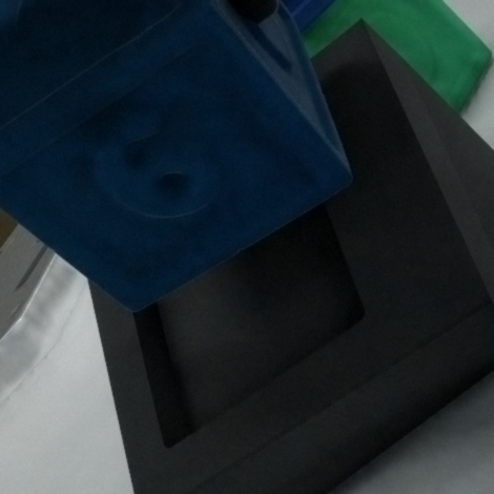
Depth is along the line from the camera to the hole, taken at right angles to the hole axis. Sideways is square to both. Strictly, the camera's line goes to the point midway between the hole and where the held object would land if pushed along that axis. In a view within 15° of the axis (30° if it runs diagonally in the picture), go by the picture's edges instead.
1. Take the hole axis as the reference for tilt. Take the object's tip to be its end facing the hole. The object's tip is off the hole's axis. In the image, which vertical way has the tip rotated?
Down
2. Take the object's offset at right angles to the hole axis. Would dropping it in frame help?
Yes
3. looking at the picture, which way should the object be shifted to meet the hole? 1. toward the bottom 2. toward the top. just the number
1
